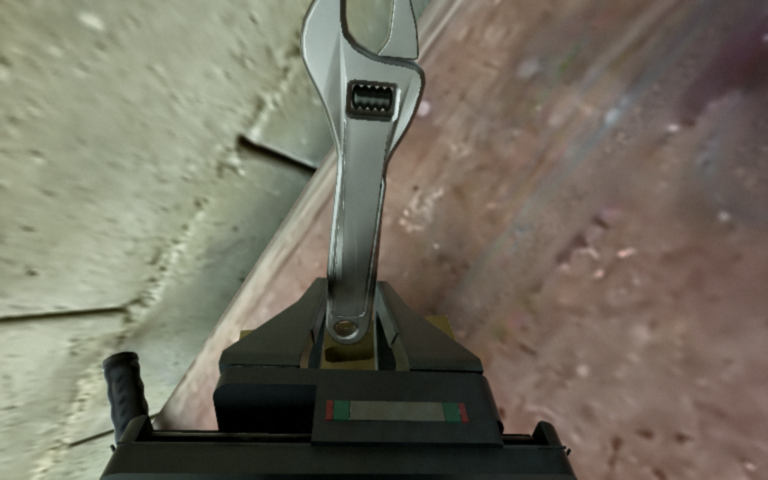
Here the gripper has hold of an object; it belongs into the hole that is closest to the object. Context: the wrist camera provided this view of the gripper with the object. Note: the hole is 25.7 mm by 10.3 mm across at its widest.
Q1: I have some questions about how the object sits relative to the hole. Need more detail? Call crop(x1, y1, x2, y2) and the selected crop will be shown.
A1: crop(200, 220, 420, 440)
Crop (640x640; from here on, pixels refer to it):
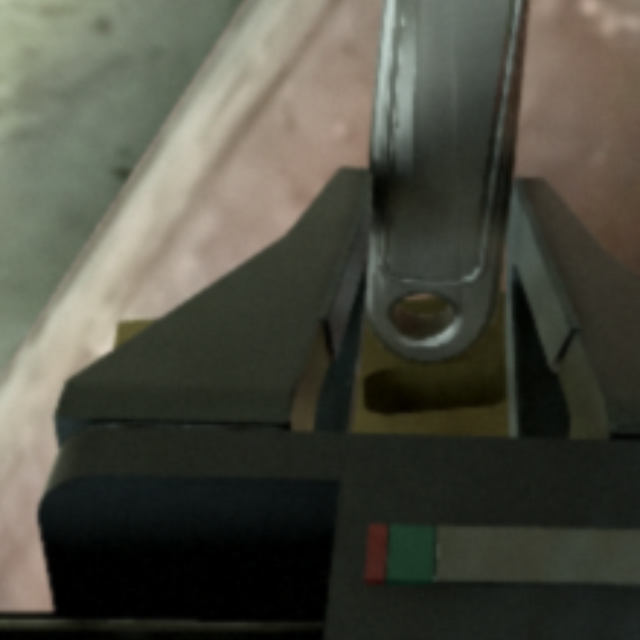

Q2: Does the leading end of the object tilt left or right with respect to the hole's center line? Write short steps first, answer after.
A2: Leading end at [425, 355]
50 mm back along its center line: [446, 125]
If it were straight, that would be at [422, 128]
The difference has a component of 24.9 px right
At about 6.55 px/mm, that's 24.9 / 6.55 = 3.8 mm
Its tail end leans asin(3.8 / 50) = 4° that way, so its leading end points left
Final answer: Left

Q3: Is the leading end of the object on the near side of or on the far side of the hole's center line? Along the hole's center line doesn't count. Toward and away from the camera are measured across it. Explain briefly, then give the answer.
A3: Leading end at [425, 355], hole at [437, 386]
Gap along the axis ≈ 2.5 mm
Pushed straight in, it lands at [425, 364]
Its miss has a component of 22.5 px to the far side
Scale that way ≈ 4.43 px/mm
Offset = 22.5 / 4.43 = 5.1 mm
Final answer: Far side

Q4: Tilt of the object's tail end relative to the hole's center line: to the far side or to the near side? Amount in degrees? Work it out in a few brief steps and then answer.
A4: Leading end at [425, 355]
50 mm back along its center line: [446, 125]
If it were straight, that would be at [422, 128]
The difference has a component of 3.3 px to the far side
At about 3.93 px/mm, that's 3.3 / 3.93 = 0.8 mm
Its tail end leans asin(0.8 / 50) = 1° that way, so its leading end points to the near side
Final answer: 1° to the far side

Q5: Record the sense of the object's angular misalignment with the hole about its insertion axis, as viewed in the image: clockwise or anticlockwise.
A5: clockwise

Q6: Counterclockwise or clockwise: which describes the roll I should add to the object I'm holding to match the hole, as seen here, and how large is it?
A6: Counterclockwise, 5°.

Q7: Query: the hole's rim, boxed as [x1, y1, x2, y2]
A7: [363, 360, 513, 414]

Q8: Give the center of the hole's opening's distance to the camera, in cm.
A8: 21.2 cm

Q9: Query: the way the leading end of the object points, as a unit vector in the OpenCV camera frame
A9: [-0.12, 0.84, 0.53]

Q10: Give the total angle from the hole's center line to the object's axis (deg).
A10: 4
